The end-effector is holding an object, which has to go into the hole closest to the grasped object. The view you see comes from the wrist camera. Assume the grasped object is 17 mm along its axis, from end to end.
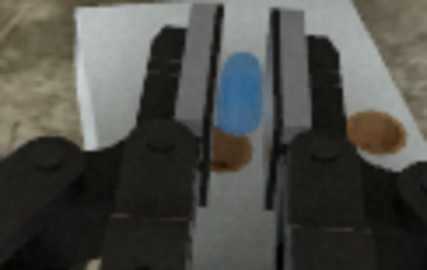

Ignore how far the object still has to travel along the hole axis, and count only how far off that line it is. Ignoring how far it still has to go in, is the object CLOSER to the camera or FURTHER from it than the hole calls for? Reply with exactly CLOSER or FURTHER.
FURTHER
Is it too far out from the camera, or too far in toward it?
Too far out from the camera, 2.0 mm.
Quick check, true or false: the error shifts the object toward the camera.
False
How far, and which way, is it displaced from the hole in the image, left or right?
3.1 mm right
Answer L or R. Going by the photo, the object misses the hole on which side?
R
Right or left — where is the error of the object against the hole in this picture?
Right
